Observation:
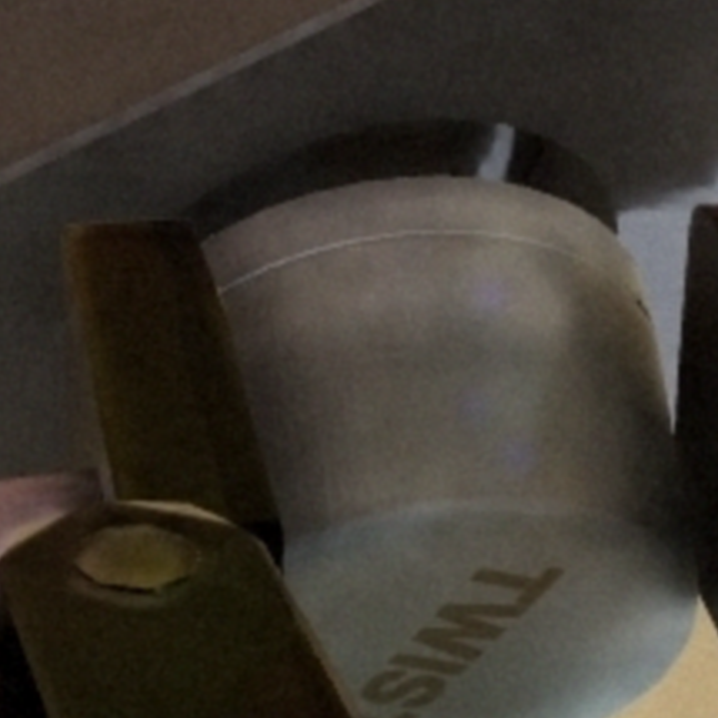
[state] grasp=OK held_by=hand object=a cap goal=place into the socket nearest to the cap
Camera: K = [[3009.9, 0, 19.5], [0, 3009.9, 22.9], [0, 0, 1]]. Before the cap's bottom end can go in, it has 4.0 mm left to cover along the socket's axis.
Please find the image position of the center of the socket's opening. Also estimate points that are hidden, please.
[359, 302]

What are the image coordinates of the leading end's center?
[380, 343]

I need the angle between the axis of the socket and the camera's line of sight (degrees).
53 deg

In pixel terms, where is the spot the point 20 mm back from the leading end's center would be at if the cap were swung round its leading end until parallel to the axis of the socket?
[483, 615]

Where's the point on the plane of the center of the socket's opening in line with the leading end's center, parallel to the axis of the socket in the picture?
[362, 293]

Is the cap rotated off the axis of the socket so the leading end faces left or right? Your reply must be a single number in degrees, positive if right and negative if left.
8

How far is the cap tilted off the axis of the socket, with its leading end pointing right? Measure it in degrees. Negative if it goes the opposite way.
8

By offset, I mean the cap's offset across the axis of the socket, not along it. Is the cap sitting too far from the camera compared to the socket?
No
